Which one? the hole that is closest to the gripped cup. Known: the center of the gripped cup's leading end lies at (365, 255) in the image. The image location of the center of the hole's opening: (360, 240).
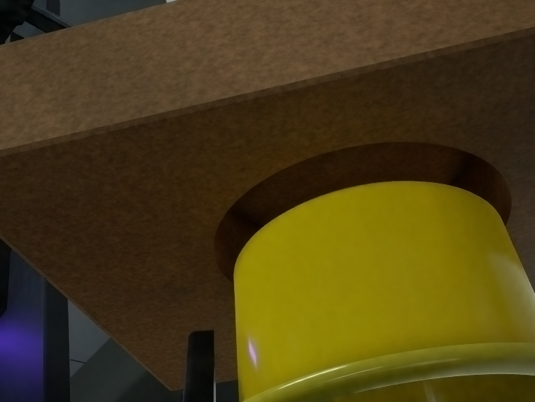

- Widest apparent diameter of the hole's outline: 302 px
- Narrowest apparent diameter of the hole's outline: 157 px
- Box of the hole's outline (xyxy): [213, 142, 511, 307]
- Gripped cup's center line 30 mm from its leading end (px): (390, 365)
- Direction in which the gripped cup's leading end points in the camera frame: [-0.10, -0.81, 0.58]
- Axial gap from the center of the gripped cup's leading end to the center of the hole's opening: 3 mm
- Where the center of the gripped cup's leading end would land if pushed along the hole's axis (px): (363, 246)
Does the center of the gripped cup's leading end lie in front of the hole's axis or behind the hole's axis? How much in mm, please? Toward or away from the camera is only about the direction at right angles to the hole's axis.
Behind, 4 mm
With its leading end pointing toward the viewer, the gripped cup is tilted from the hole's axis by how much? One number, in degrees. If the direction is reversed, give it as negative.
1
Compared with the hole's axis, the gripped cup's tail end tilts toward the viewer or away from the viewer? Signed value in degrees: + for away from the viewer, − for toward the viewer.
1
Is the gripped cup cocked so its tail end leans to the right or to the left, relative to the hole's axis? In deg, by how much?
0°
